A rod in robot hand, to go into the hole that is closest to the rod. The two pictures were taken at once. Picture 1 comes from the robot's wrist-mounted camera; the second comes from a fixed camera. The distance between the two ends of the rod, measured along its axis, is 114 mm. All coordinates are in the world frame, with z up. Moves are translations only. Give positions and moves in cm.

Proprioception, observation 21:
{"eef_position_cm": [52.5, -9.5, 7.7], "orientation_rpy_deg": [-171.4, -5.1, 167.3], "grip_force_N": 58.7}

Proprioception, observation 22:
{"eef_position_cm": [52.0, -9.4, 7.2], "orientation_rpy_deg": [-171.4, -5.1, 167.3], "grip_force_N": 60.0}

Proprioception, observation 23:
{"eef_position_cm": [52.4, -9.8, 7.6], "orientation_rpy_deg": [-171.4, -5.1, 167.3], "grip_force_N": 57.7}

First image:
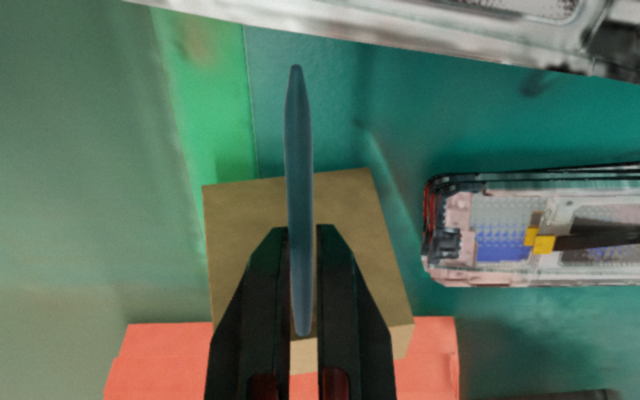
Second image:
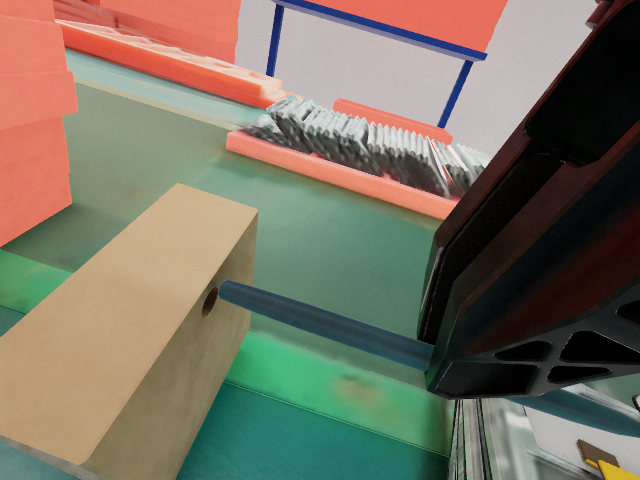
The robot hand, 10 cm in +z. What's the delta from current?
[0.0, 0.0, 10.0]

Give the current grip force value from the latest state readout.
57.7 N

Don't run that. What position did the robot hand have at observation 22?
[52.0, -9.4, 7.2]
